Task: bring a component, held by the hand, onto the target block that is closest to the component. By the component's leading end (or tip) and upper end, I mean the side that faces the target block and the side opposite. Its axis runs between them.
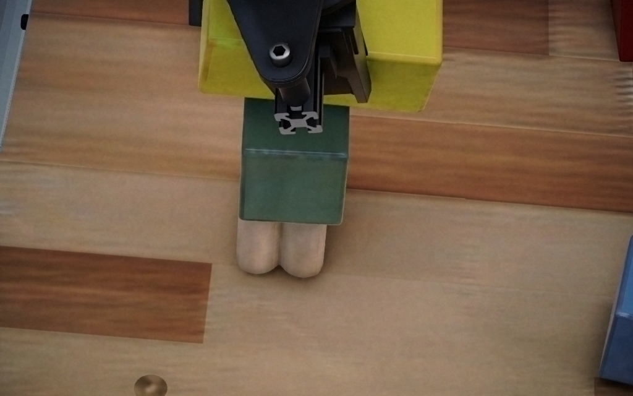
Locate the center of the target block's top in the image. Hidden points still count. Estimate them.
(296, 113)
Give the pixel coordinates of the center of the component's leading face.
(312, 57)
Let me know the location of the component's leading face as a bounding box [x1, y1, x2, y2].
[197, 0, 424, 115]
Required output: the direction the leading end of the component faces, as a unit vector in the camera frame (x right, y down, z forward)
[-0.13, 0.42, 0.90]
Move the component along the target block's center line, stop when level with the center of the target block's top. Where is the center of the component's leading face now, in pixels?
(311, 75)
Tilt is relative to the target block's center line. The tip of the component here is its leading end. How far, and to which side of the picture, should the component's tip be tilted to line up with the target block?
5.4° to the right
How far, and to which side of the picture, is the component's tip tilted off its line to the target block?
5.4° to the left
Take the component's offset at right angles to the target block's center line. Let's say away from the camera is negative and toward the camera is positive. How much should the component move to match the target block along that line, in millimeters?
+14.3 mm
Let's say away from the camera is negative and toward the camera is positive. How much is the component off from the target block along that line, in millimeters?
-14.3 mm
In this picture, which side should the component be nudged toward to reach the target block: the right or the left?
It should be nudged toward the left.
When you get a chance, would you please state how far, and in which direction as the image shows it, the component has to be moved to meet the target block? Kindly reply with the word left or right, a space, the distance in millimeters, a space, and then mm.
left 3.0 mm
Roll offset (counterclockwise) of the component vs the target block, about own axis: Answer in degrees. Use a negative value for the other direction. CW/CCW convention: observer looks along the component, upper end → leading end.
1.4
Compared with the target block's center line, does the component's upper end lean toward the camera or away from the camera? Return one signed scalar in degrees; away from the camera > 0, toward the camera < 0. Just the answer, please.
-14.7
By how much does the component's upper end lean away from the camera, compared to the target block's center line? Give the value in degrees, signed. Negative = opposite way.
-14.7
